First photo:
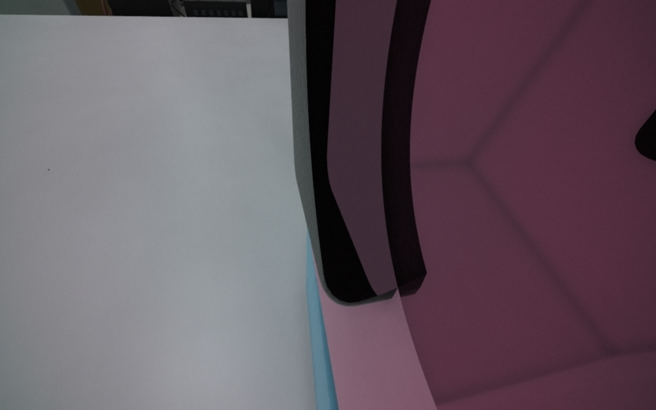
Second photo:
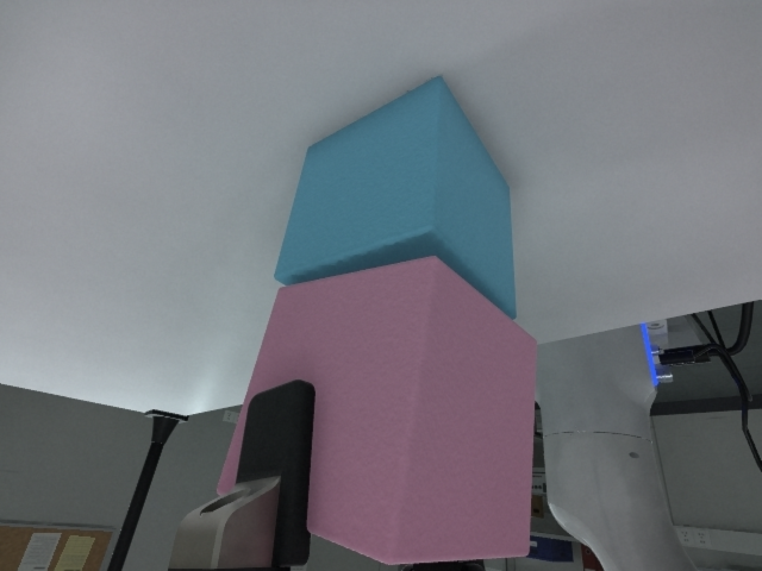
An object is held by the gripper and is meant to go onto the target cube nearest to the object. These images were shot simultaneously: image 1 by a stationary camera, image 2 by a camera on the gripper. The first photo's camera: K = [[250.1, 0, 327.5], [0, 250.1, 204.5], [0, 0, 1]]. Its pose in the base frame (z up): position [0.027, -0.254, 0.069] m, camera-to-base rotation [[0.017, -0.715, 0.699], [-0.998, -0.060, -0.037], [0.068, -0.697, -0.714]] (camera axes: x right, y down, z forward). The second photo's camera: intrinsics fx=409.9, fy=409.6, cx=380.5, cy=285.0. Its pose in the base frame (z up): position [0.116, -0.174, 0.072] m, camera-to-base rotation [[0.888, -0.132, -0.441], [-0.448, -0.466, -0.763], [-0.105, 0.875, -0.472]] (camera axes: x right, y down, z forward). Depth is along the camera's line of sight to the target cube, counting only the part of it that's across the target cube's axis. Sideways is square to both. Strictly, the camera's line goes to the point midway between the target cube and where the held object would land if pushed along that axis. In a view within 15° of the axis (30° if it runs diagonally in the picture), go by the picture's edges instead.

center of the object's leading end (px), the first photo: [427, 247]
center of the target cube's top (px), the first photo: [429, 274]
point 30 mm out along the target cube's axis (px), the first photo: [489, 191]
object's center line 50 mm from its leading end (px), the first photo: [630, 18]
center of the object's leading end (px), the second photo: [408, 312]
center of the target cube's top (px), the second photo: [397, 300]
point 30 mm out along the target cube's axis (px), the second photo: [389, 389]
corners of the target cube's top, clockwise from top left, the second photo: [270, 279], [432, 226], [518, 320], [378, 342]
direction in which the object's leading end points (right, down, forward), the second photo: [0.18, -0.90, 0.39]
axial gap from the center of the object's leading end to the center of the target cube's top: 0.57 cm
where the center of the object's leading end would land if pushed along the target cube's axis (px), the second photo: [409, 297]
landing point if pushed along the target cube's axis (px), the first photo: [420, 259]

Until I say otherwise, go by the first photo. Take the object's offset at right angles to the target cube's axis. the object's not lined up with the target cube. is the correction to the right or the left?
to the right

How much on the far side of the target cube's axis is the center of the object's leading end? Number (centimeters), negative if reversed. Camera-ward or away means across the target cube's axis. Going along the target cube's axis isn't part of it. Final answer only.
0.29

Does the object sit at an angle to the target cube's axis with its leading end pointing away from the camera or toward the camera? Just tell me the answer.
away

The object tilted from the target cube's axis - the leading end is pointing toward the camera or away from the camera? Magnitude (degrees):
away, 3 deg

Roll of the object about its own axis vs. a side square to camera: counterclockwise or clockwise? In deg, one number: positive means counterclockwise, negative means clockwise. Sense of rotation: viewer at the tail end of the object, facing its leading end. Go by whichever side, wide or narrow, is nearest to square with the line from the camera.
-33

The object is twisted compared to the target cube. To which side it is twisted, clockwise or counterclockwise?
Counterclockwise

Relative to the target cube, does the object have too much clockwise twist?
No.
